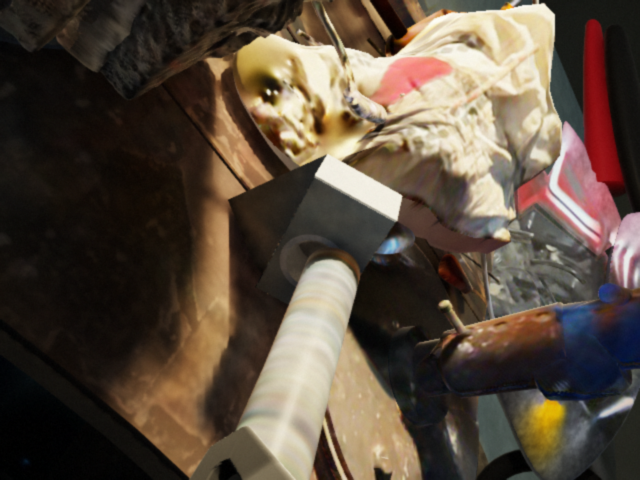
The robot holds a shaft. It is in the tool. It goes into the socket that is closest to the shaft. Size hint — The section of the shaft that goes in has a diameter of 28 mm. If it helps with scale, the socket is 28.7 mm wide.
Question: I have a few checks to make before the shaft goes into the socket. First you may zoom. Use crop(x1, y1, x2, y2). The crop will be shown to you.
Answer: crop(210, 190, 450, 430)
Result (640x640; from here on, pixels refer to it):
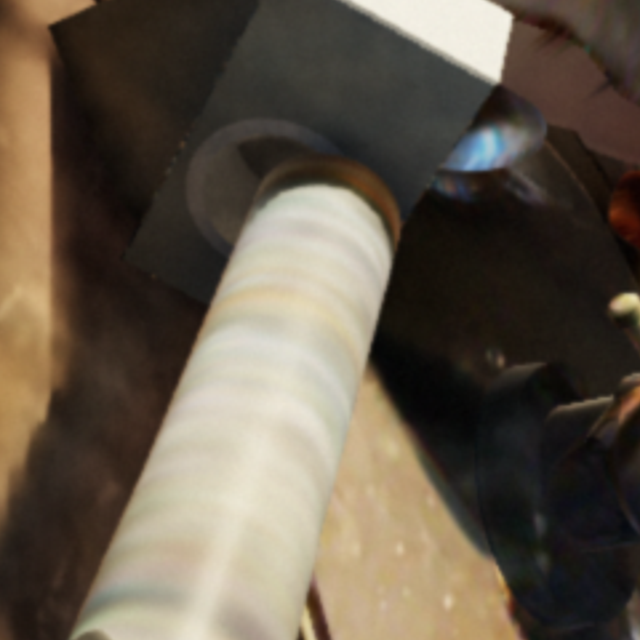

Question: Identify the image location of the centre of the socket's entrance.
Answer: (274, 200)

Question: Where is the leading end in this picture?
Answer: (327, 215)

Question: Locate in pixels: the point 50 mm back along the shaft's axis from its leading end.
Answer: (272, 380)

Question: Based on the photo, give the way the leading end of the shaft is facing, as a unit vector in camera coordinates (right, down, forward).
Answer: [0.20, -0.48, 0.86]

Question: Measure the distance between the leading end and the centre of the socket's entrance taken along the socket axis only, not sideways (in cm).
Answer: 0.1 cm

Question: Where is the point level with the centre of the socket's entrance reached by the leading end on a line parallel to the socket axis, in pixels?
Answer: (329, 211)

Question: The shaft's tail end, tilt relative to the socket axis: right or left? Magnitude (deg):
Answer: right, 1.0°

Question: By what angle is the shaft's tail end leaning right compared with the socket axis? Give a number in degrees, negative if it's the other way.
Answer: 1.0

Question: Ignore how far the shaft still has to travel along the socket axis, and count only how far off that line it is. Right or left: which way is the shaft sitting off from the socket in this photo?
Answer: right

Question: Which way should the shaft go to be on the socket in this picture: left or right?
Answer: left

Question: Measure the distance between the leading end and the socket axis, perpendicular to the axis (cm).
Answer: 1.1 cm
